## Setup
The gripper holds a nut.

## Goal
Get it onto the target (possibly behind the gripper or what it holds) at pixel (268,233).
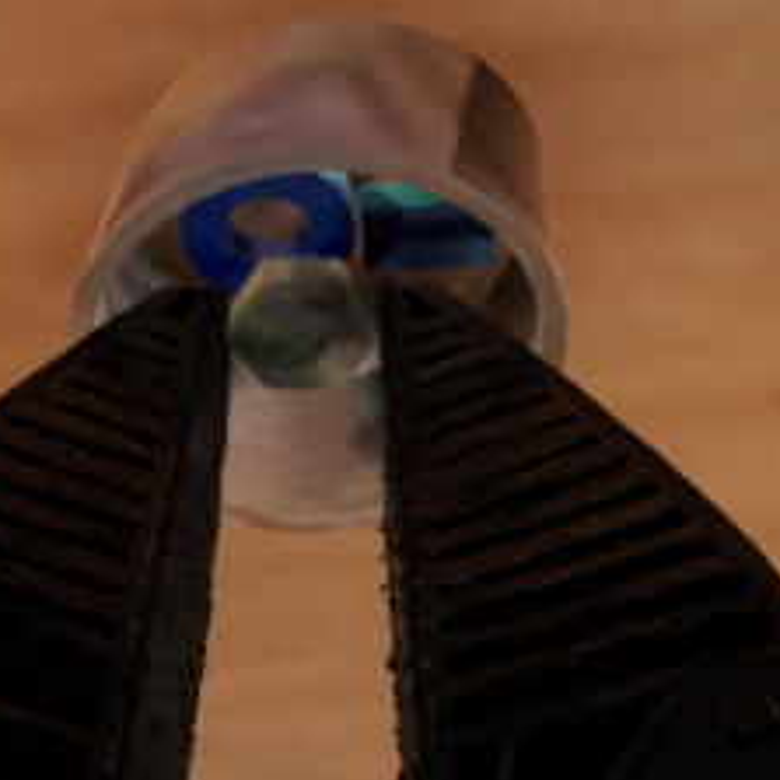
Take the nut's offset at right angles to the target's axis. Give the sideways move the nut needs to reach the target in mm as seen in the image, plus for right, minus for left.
-3 mm

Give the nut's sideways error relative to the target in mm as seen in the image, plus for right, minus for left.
+3 mm

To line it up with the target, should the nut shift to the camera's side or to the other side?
the camera's side

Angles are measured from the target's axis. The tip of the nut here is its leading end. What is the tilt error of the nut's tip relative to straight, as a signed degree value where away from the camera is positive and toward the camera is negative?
-5°
